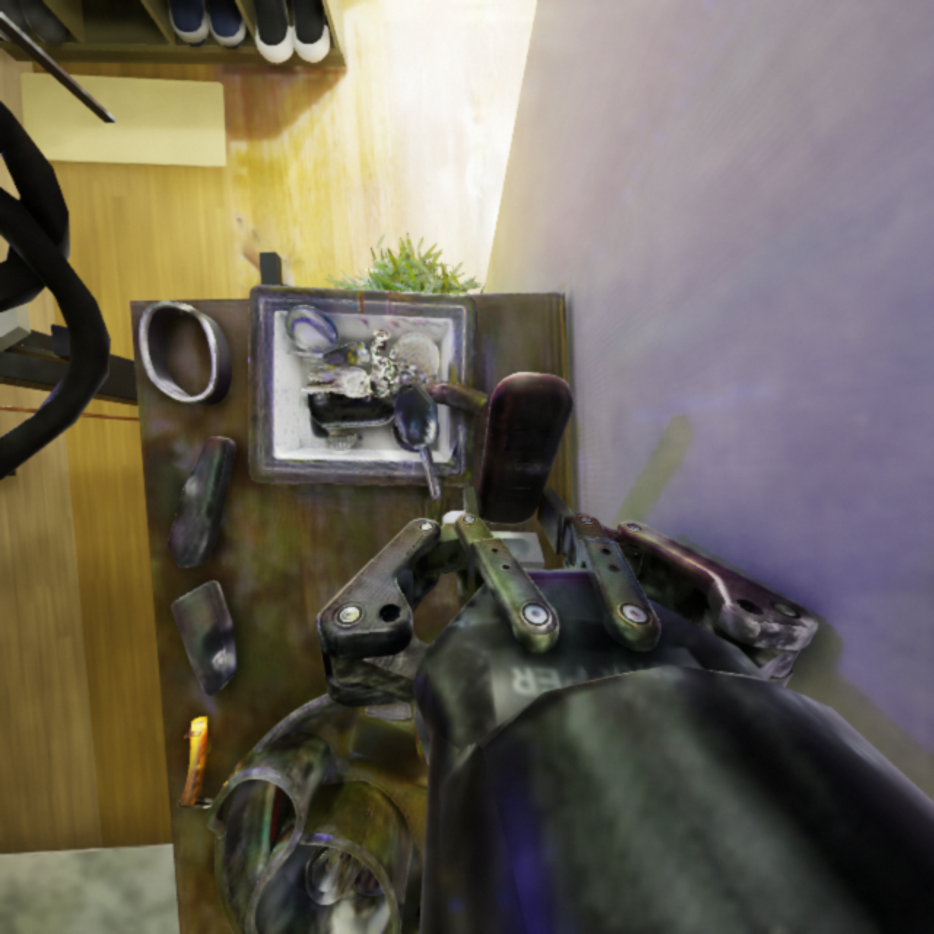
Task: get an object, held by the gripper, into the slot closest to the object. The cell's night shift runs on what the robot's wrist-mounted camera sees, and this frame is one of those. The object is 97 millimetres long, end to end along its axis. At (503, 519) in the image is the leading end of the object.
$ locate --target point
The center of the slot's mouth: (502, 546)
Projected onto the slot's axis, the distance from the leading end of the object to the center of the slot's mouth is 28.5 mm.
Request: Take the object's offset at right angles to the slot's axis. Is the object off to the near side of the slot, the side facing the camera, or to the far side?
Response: near
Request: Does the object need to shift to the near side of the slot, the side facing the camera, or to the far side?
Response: far
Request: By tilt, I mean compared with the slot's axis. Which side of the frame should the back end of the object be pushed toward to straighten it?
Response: Left
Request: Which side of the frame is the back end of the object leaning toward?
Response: Right
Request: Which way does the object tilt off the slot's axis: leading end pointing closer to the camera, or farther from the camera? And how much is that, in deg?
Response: 8° farther
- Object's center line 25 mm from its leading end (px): (509, 493)
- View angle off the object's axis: 38°
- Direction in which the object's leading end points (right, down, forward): [-0.06, 0.73, 0.68]
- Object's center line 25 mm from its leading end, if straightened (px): (508, 488)
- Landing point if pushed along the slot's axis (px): (498, 548)
